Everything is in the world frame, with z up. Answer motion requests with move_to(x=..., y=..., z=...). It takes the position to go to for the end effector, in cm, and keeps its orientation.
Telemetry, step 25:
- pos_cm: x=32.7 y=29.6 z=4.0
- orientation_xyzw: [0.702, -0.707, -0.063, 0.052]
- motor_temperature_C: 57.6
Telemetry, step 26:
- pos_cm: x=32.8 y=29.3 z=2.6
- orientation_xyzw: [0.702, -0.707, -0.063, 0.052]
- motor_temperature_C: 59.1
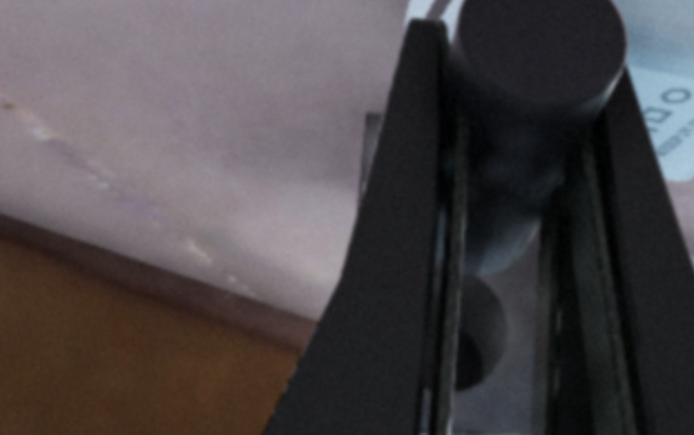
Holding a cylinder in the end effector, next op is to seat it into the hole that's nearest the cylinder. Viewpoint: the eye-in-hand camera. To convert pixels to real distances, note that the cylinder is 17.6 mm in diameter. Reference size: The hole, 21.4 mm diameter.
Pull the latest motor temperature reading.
59.1 C

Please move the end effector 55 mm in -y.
move_to(x=32.8, y=23.8, z=2.6)
